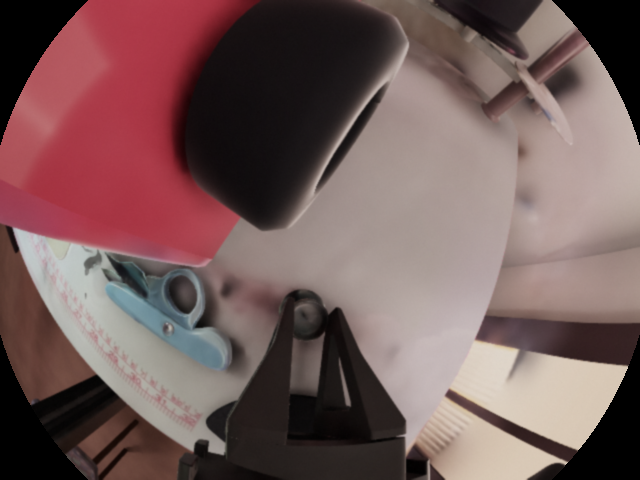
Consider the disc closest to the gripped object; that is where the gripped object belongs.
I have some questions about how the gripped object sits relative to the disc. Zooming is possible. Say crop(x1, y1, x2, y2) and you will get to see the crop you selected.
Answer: crop(260, 270, 360, 370)
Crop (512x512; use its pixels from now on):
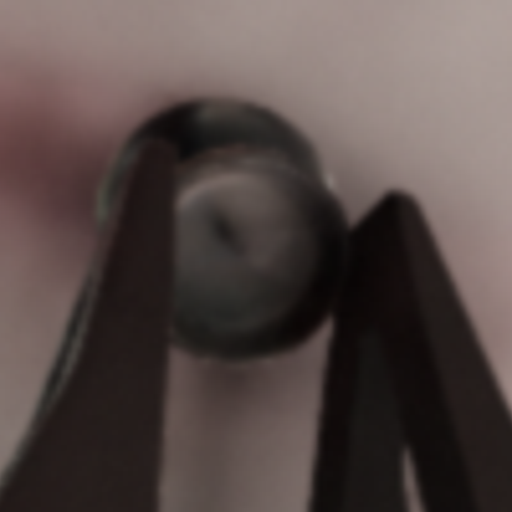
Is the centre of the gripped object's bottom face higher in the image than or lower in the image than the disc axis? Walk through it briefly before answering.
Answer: Leading end at x=239, y=254, disc at x=218, y=218
Gap along the axis ≈ 3.7 mm
Pushed straight on, it lands at x=236, y=249
Its miss has a component of 30.7 px toward the bottom of the picture
Scale that way ≈ 7.9 px/mm
Offset = 30.7 / 7.9 = 3.9 mm
Final answer: Lower
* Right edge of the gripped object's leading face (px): x=347, y=249
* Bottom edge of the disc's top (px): x=219, y=334
